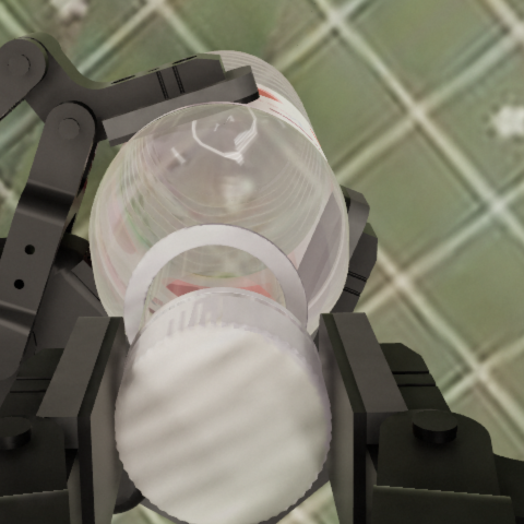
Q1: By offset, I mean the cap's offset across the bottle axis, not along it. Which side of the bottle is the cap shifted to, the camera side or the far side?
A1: The far side, 2 mm.
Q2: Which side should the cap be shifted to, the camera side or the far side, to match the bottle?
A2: The camera side, 2 mm.
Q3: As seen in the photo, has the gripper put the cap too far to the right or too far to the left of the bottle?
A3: It has put it too far to the right.
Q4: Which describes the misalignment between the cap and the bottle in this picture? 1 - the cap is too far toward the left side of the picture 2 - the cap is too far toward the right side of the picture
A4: 2
